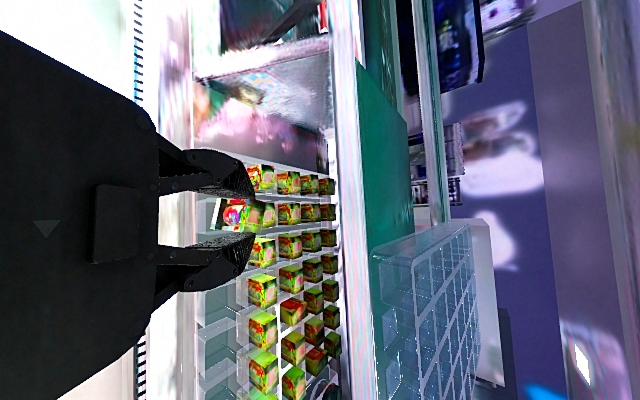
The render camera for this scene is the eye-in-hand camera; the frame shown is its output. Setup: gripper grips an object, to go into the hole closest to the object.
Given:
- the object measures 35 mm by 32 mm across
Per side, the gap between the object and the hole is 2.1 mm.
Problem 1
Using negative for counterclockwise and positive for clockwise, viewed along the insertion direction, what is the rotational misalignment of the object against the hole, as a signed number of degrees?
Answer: +12°
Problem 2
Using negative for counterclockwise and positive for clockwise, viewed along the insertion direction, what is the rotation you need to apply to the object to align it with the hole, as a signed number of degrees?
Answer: -12°
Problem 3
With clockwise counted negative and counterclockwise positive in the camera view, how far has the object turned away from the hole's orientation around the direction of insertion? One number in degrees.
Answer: -12°
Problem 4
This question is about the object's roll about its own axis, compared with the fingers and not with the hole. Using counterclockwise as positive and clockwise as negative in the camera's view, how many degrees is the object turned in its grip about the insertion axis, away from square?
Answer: -12°
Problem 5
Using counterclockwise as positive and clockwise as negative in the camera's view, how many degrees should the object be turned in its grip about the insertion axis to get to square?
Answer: +12°
